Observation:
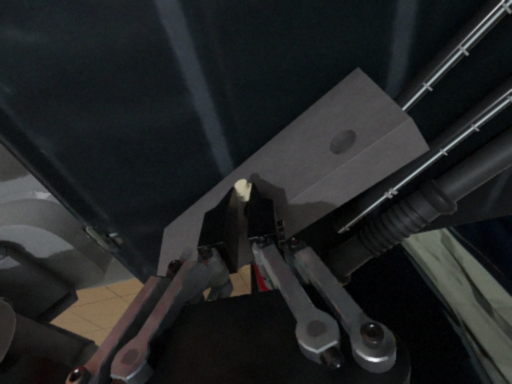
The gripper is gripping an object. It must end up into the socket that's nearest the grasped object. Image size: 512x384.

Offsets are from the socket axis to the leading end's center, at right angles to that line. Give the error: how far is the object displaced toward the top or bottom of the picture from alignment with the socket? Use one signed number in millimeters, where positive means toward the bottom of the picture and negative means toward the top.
-4.5 mm

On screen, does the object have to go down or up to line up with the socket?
Down

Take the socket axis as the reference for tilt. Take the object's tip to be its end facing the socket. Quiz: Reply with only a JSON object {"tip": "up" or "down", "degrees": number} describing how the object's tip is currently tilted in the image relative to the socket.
{"tip": "down", "degrees": 21.0}

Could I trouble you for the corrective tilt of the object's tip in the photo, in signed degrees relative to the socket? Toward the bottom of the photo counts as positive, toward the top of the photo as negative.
-21.0°

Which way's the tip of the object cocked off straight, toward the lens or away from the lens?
Away

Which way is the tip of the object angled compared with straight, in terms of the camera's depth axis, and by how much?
Away from the camera, 7.9°

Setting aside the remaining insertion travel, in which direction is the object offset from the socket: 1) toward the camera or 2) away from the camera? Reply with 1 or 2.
1
